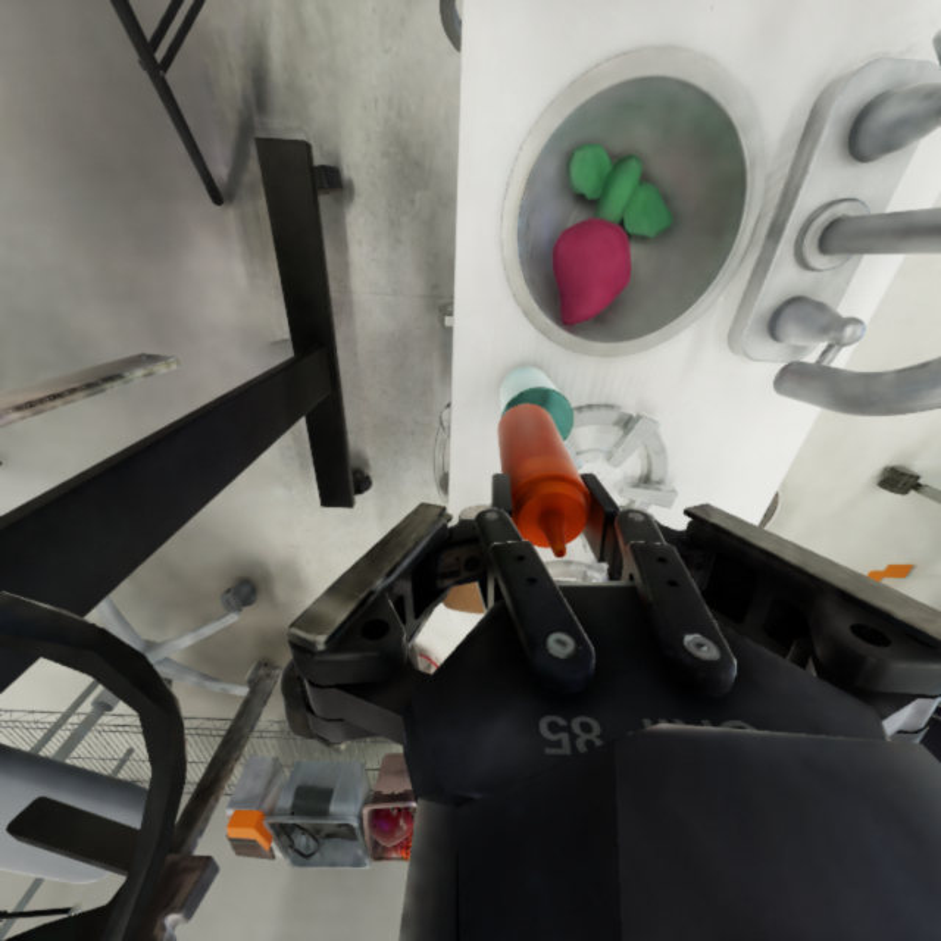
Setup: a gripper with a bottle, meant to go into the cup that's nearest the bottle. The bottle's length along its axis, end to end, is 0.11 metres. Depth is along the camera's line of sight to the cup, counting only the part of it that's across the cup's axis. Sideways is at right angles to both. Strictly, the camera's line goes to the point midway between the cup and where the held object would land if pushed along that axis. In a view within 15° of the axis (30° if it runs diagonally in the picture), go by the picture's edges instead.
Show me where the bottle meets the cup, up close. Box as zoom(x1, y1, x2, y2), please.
zoom(360, 380, 600, 620)
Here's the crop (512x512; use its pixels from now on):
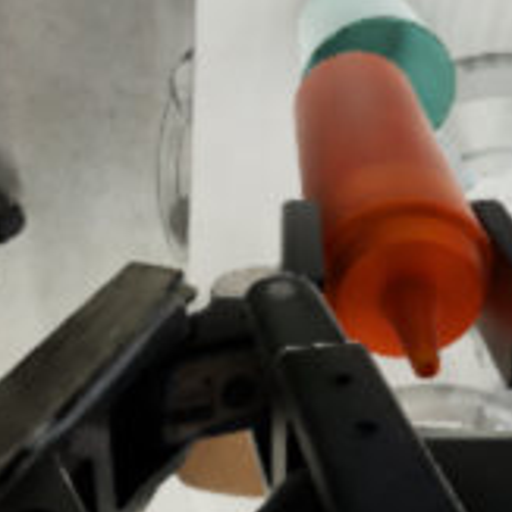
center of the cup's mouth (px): [377, 92]
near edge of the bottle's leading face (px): [334, 53]
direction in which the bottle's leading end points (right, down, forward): [0.02, -0.49, 0.87]
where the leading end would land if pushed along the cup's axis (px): [345, 83]
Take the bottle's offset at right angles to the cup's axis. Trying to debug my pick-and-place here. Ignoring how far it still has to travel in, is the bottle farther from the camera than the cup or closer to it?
Closer
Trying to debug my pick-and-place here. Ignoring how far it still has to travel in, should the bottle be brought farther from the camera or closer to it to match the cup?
Farther
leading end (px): [352, 107]
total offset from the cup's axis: 10.3 mm
